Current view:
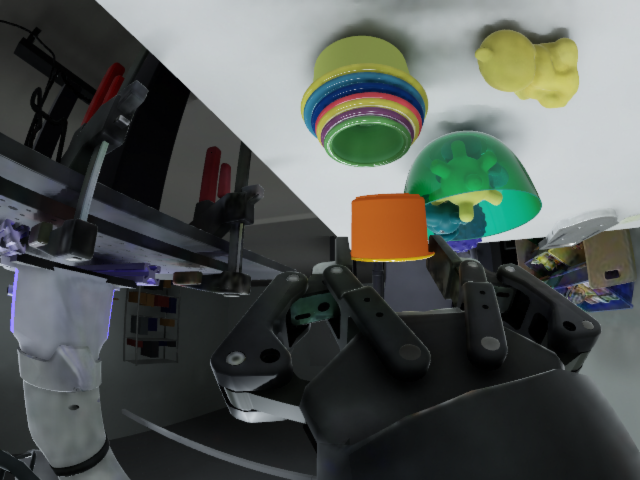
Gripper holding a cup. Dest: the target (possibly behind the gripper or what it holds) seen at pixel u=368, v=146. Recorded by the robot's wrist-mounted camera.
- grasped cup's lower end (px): (387, 196)
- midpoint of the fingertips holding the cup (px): (387, 248)
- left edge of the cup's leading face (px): (353, 198)
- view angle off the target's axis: 56 degrees
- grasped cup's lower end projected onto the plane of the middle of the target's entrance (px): (382, 145)
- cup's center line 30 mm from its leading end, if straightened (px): (391, 247)
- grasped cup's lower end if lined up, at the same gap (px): (371, 197)
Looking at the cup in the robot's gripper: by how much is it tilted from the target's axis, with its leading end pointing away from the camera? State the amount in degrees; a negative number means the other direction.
-19
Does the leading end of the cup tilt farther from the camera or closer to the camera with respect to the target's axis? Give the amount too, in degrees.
closer, 19 degrees
